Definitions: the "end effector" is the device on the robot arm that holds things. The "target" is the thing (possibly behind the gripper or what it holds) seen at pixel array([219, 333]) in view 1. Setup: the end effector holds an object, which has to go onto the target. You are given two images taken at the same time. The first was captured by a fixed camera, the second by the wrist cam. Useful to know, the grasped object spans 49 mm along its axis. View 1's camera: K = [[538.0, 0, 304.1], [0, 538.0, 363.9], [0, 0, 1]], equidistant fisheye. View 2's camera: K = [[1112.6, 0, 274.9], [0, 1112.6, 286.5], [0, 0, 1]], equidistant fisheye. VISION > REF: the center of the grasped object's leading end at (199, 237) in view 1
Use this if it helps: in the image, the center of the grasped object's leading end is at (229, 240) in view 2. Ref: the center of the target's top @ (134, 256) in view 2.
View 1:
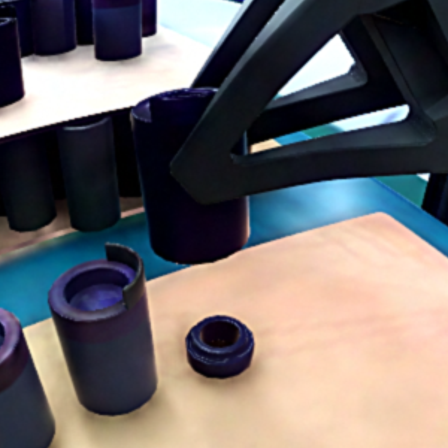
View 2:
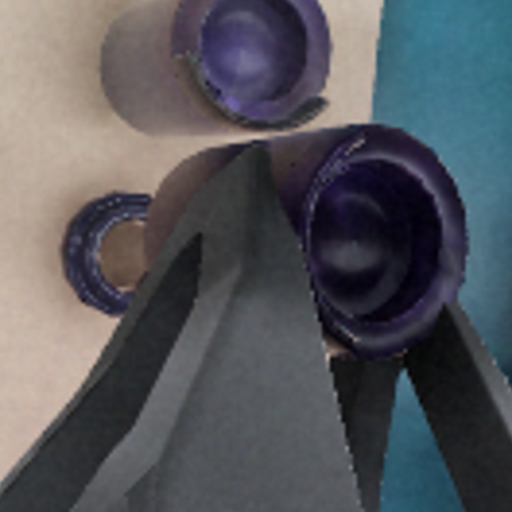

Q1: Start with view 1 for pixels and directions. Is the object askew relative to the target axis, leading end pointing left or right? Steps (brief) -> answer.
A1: Leading end at (199, 237)
30 mm back along its center line: (191, 147)
If it were straight, that would be at (198, 147)
The difference has a component of 7.7 px left
At about 3.64 px/mm, that's 7.7 / 3.64 = 2.1 mm
Its back end leans asin(2.1 / 30) = 4° that way, so its leading end points right
Final answer: right

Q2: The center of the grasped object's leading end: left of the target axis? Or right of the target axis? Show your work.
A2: Leading end at (199, 237), target at (219, 333)
Gap along the axis ≈ 41.1 mm
Pushed straight on, it lands at (203, 335)
Its miss has a component of 16.8 px left
Scale that way ≈ 2.81 px/mm
Offset = 16.8 / 2.81 = 6.0 mm
Final answer: left
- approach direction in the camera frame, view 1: [-0.10, 0.69, 0.72]
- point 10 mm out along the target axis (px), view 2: (151, 260)
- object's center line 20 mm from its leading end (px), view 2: (289, 241)
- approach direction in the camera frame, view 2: [-0.43, -0.10, 0.90]
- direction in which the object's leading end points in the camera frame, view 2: [-0.47, -0.04, 0.88]
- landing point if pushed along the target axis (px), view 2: (147, 228)

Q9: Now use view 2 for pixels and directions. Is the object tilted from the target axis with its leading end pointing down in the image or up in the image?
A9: down

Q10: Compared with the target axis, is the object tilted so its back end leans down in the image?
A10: no

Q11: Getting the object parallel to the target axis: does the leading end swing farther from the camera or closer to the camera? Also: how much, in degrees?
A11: 2° farther

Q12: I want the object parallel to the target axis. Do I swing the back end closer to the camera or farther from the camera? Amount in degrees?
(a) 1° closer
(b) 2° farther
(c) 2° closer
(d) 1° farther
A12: c
